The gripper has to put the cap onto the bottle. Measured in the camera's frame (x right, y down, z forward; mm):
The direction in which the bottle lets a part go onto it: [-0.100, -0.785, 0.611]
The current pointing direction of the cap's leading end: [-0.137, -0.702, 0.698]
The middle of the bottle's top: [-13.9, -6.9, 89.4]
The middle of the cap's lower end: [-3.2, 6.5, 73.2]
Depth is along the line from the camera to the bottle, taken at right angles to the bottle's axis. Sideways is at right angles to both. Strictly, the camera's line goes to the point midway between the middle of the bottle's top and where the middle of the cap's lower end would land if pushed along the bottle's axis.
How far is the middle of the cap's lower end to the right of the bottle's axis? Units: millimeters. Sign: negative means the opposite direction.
+8.3
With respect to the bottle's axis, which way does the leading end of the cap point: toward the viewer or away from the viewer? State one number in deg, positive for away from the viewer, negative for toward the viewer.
+7
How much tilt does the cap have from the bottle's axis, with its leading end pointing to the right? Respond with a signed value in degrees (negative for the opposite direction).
-2
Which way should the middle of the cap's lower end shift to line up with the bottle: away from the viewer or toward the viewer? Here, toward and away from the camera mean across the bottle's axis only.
away
